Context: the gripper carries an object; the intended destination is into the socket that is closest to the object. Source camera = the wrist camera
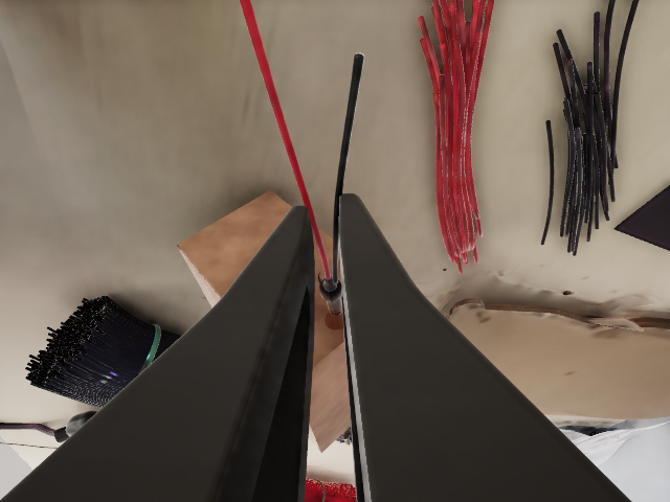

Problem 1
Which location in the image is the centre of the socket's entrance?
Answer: (337, 319)

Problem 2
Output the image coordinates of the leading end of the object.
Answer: (336, 310)

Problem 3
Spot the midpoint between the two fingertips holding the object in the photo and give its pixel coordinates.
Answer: (326, 225)

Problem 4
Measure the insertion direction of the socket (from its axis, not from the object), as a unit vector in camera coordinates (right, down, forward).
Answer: [0.10, 0.67, 0.74]

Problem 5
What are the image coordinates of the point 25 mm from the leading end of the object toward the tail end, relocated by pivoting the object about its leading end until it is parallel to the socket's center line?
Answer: (325, 248)

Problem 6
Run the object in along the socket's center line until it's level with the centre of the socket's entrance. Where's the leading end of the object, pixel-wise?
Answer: (337, 316)

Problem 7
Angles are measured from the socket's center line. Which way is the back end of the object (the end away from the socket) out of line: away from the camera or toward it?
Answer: Toward it

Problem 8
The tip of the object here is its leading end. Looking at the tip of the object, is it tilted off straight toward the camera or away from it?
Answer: Away
